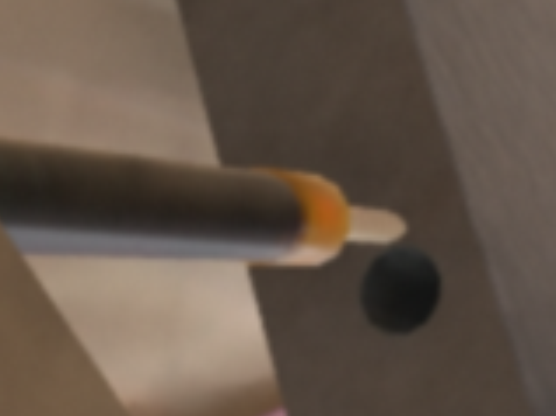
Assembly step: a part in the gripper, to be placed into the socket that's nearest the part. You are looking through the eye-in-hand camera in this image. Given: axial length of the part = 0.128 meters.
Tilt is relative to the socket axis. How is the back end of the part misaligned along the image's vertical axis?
Tilted down
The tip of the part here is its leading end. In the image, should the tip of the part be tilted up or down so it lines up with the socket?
down
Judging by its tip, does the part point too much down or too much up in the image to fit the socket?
up
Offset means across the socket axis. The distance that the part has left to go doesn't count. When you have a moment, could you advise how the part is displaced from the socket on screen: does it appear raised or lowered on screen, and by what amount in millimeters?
Raised, 4.3 mm
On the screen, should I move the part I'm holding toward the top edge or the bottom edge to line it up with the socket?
bottom
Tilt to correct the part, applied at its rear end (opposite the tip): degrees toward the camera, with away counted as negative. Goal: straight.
-15°
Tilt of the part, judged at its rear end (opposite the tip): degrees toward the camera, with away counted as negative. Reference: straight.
15°
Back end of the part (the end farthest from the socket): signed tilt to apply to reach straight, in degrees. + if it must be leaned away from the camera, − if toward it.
15°
